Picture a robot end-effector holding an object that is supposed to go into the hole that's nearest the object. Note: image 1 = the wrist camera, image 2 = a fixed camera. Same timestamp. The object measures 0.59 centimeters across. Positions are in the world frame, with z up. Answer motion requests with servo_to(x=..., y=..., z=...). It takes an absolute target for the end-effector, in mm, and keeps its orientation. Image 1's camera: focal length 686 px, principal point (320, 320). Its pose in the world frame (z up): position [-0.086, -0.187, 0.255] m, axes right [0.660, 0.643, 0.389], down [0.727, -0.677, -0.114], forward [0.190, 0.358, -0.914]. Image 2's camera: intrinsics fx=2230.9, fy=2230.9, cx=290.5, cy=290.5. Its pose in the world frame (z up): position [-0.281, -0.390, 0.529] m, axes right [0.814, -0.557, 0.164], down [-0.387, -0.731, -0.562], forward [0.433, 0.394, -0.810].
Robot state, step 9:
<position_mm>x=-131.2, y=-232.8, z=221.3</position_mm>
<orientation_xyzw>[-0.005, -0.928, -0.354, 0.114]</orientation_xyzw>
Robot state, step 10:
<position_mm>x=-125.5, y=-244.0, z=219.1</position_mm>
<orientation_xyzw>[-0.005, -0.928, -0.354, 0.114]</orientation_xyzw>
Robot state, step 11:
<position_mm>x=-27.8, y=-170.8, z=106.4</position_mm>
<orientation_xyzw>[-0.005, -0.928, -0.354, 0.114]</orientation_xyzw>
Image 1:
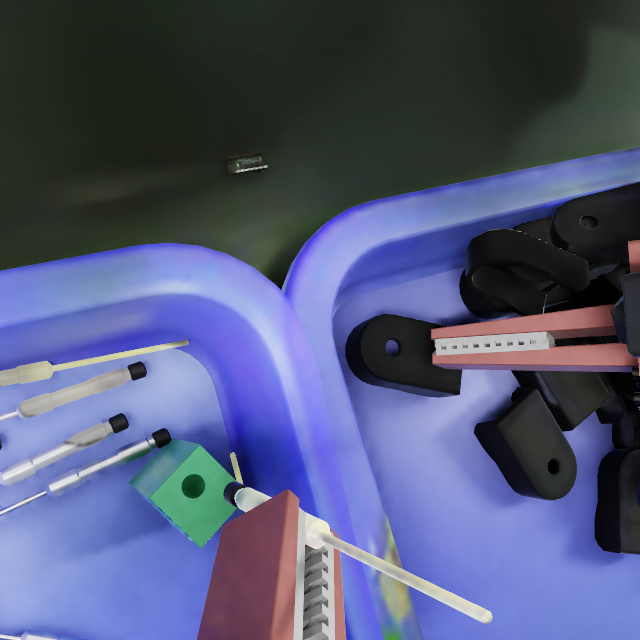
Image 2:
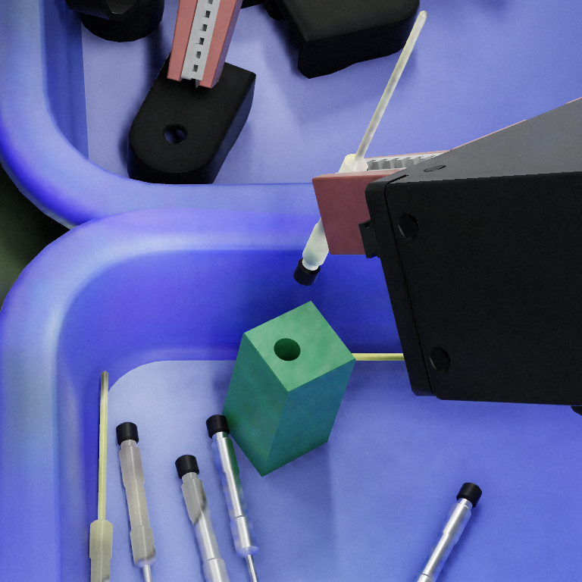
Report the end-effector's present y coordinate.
-170.8

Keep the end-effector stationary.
servo_to(x=-27.8, y=-170.8, z=106.4)

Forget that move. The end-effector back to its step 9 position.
servo_to(x=-131.2, y=-232.8, z=221.3)

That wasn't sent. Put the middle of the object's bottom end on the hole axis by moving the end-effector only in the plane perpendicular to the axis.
servo_to(x=-30.4, y=-174.7, z=106.4)
